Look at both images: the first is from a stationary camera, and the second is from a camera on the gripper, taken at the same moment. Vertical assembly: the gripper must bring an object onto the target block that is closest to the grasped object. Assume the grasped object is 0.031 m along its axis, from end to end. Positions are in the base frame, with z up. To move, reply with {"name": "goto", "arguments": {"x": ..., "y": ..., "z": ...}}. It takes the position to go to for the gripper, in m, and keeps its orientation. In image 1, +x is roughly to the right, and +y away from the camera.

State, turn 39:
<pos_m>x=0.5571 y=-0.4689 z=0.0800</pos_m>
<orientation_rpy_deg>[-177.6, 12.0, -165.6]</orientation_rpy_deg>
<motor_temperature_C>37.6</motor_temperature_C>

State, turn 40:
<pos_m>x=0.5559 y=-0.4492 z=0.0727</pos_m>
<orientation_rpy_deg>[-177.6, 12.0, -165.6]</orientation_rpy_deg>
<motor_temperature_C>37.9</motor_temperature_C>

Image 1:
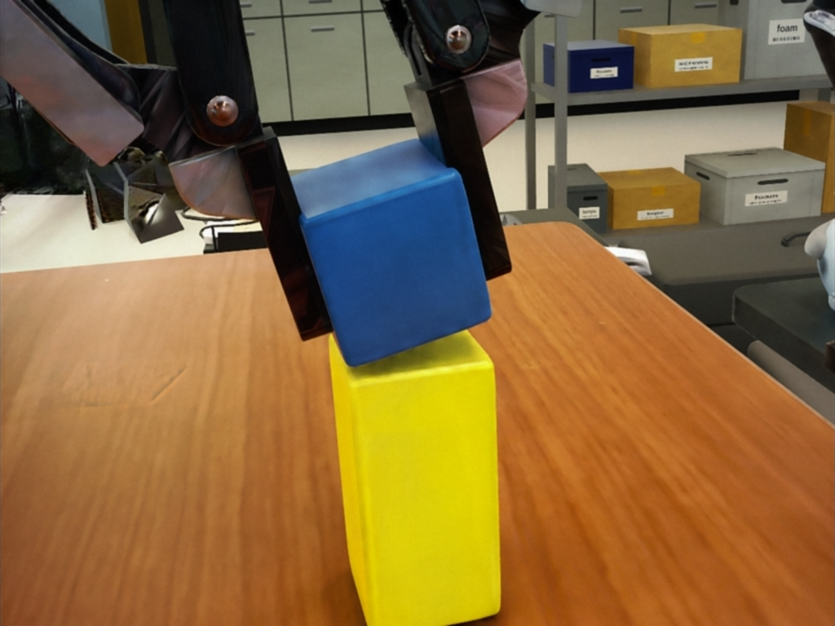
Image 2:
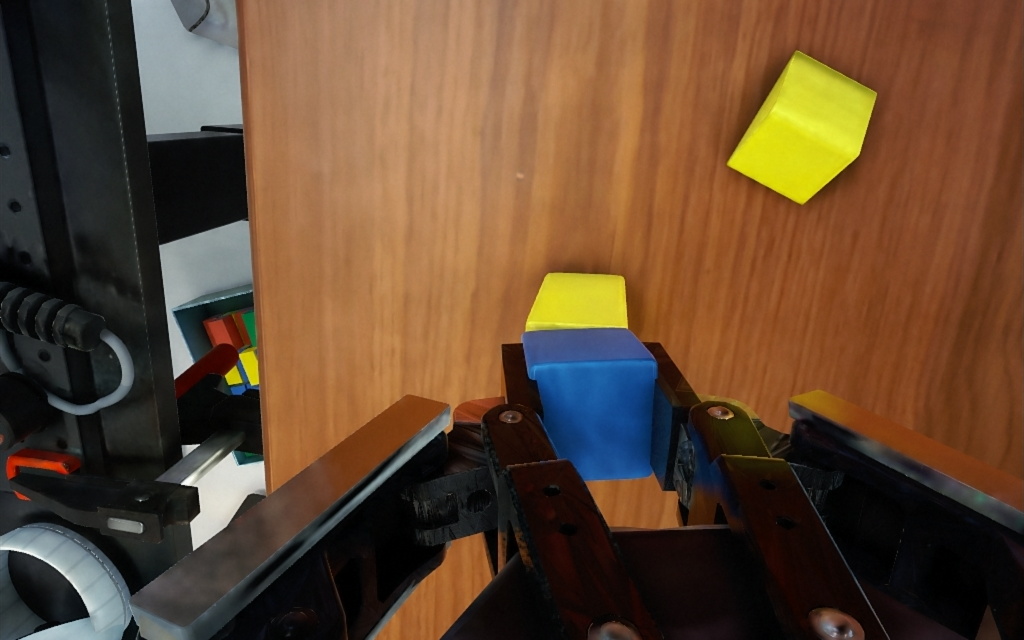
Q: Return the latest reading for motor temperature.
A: 37.9 C
